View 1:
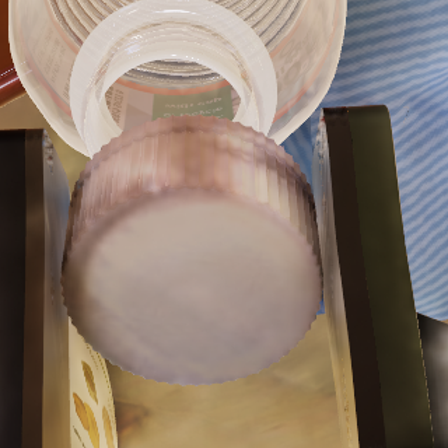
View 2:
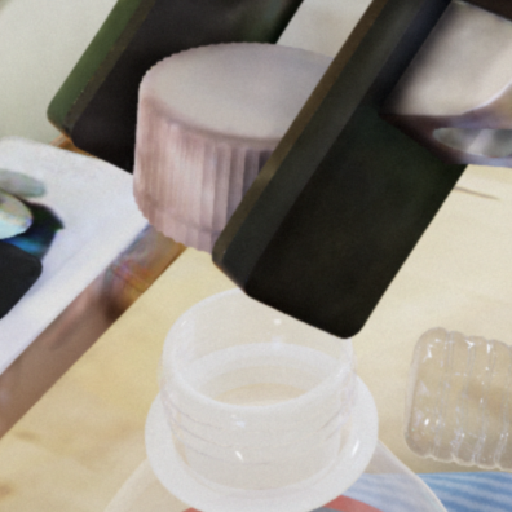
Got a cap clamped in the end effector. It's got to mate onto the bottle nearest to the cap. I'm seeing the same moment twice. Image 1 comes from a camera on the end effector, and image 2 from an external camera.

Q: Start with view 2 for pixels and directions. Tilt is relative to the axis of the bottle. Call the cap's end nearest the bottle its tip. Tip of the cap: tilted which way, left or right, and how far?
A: 7° to the left
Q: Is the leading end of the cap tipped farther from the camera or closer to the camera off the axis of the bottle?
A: closer
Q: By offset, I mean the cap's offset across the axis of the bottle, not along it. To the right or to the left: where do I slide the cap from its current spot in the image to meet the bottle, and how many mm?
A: To the left, 1.1 mm
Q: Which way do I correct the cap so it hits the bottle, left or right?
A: left
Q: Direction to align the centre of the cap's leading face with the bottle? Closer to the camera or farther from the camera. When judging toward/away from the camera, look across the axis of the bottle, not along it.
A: closer
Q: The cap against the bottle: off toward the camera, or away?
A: away
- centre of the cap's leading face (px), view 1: x=191, y=217
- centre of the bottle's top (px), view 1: x=171, y=131
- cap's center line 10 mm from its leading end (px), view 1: x=191, y=267
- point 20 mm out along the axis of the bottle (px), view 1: x=168, y=192
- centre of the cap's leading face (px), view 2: x=255, y=194
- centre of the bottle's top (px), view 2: x=257, y=345
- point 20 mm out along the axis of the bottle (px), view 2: x=248, y=221
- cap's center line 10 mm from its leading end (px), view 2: x=260, y=123
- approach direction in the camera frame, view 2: [0.02, 0.87, 0.50]
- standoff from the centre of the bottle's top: 21.3 mm
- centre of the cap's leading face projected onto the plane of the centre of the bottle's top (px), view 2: x=264, y=325
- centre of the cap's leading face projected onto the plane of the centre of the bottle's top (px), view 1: x=190, y=149
